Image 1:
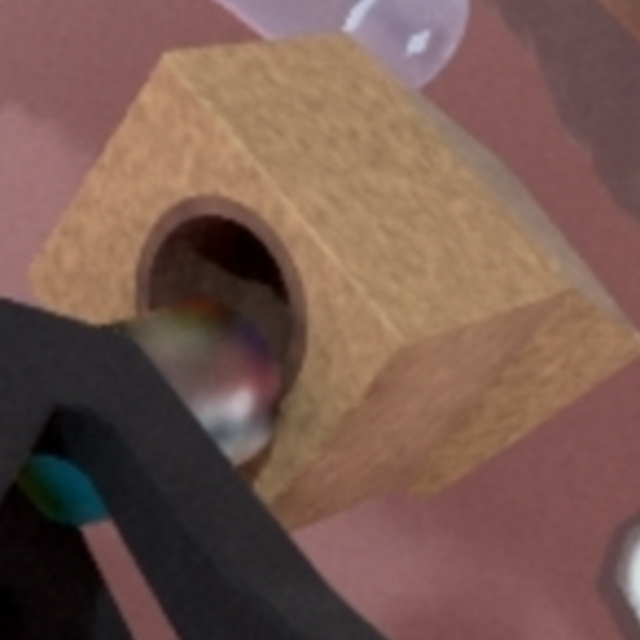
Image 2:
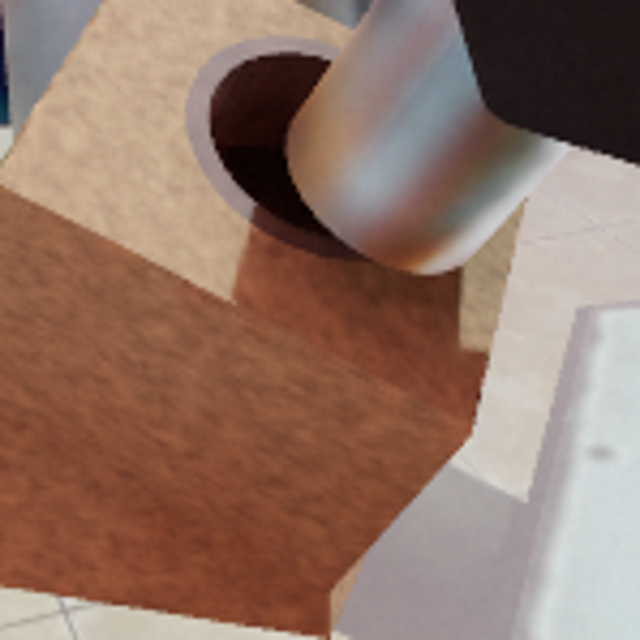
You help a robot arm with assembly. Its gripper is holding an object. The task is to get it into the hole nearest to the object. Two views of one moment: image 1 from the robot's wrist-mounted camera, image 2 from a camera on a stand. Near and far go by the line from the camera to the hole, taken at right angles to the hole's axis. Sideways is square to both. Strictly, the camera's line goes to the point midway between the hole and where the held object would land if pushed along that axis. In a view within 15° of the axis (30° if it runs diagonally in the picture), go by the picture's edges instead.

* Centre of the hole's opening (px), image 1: (217, 310)
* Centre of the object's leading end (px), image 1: (207, 384)
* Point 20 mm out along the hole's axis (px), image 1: (67, 348)
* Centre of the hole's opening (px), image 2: (319, 140)
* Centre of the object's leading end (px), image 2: (384, 181)
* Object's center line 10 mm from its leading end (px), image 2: (450, 97)
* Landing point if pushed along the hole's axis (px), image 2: (369, 205)
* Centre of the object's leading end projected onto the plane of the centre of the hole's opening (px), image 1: (229, 377)
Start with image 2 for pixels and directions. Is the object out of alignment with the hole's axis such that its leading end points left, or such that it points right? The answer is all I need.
Left
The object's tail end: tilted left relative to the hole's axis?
No
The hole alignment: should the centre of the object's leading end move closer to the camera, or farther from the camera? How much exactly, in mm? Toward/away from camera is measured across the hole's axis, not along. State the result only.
Farther, 3 mm
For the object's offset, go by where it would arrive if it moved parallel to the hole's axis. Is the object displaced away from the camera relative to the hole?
No
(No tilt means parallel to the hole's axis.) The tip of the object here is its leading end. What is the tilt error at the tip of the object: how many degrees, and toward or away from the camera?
6° toward the camera
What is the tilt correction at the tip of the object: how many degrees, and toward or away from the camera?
6° away from the camera
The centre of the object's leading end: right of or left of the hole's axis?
Right
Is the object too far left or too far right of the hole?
right
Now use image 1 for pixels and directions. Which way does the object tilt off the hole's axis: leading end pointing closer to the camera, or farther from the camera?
Farther
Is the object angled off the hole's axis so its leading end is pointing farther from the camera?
Yes
